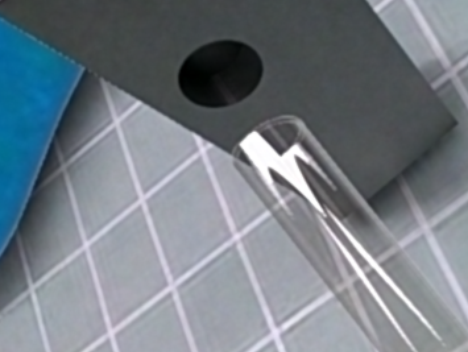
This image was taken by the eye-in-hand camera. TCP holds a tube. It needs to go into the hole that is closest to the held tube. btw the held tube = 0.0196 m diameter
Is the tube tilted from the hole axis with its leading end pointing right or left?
left
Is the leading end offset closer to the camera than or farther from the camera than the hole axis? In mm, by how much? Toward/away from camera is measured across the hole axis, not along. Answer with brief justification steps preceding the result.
Leading end at [267, 142], hole at [222, 75]
Gap along the axis ≈ 22.5 mm
Pushed straight in, it lands at [228, 84]
Its miss has a component of 11.1 px farther from the camera
Scale that way ≈ 3.19 px/mm
Offset = 11.1 / 3.19 = 3.5 mm
Final answer: farther, 3.5 mm
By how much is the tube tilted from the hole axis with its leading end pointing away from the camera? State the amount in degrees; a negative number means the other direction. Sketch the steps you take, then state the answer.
If it were straight, the tube would be seen about 49° from end-on
It's seen about 63° from end-on
Its tail end leans 63 - 49 = 14° farther from the camera, so its leading end points closer to the camera
Final answer: -14
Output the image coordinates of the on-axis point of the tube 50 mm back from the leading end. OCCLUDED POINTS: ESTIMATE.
[393, 302]
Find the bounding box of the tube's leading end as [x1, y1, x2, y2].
[229, 114, 303, 169]
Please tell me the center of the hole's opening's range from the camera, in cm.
18.1 cm
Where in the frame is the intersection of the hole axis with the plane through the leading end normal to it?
[262, 134]
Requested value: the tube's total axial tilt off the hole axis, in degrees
15 deg
